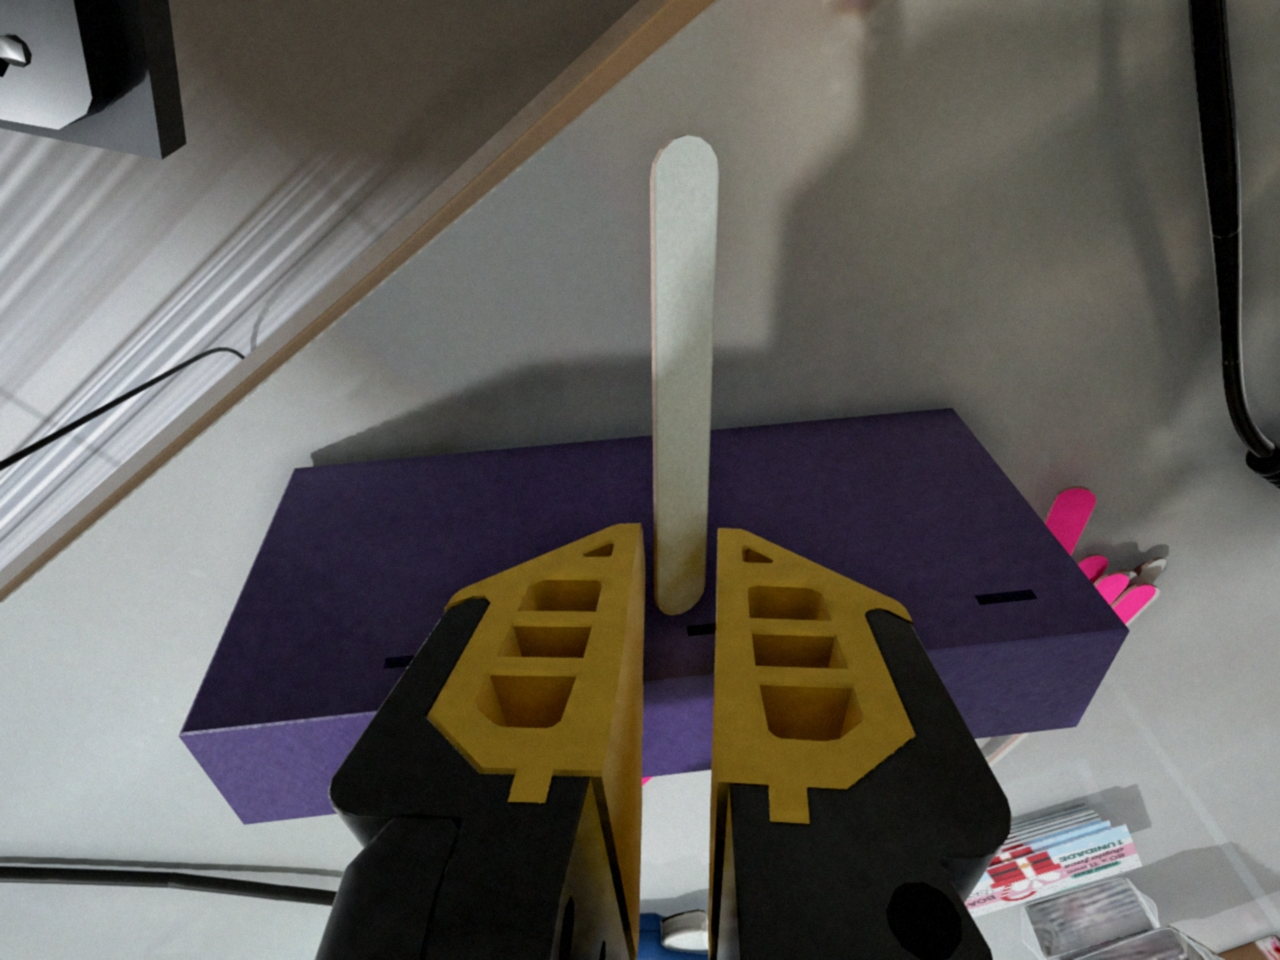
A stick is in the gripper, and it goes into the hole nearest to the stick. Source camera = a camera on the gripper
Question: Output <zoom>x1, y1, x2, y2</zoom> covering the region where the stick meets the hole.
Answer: <zoom>560, 440, 780, 660</zoom>
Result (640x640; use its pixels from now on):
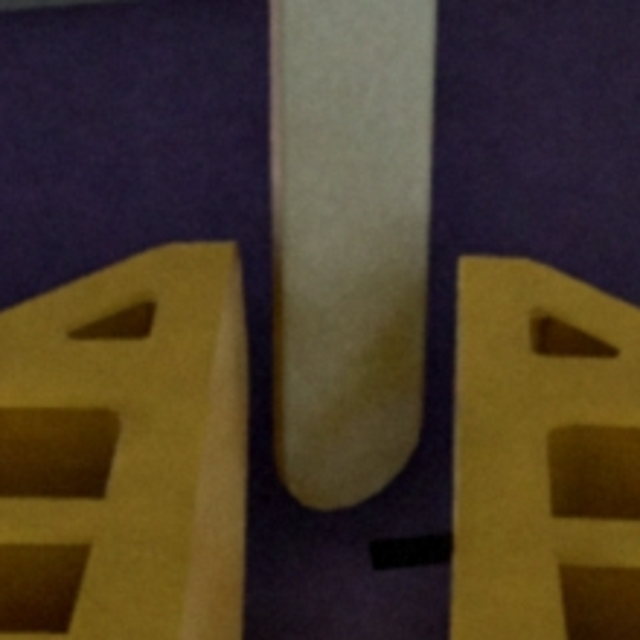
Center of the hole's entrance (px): (458, 546)
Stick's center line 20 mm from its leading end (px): (351, 240)
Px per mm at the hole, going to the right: 15.5
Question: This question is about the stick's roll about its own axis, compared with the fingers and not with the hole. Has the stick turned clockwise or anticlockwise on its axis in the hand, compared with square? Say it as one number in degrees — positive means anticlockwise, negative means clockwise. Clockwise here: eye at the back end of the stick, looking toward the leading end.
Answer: 32
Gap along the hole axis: 3.9 mm
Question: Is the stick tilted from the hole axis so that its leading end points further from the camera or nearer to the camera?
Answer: Nearer
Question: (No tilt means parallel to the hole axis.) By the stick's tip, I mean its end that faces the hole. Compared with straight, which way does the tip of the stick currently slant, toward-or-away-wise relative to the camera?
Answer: Toward the camera
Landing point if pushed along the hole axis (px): (349, 540)
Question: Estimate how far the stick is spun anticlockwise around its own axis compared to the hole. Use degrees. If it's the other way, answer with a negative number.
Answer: 22
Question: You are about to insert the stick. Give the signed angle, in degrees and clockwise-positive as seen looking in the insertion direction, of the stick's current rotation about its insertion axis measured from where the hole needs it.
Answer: -22°
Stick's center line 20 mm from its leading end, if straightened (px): (346, 269)
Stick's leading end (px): (348, 500)
